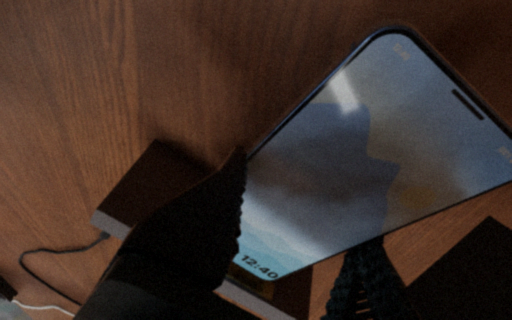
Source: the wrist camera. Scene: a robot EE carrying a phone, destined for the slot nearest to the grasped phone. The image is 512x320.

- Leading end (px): (225, 252)
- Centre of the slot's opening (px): (218, 261)
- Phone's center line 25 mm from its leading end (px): (245, 239)
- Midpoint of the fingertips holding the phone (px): (301, 200)
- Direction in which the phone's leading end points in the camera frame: [-0.56, 0.53, 0.64]
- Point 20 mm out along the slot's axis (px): (233, 252)
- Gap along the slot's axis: 7.3 mm
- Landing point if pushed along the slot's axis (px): (220, 255)

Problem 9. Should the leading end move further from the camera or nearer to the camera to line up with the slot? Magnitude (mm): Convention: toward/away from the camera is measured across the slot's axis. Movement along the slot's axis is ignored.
3.3 mm nearer

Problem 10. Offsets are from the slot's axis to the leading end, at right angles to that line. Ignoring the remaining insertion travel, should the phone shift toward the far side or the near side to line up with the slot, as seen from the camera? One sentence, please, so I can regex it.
It should shift toward the near side.

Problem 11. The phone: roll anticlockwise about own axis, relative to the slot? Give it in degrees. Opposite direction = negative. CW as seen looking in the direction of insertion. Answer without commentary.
-1

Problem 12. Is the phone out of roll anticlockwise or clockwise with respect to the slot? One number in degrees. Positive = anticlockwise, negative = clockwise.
-1

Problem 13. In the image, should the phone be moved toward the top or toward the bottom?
Bottom

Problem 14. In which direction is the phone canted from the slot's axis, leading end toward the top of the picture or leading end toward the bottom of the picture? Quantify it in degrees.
0°

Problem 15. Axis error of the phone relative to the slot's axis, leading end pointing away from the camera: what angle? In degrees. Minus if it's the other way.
0
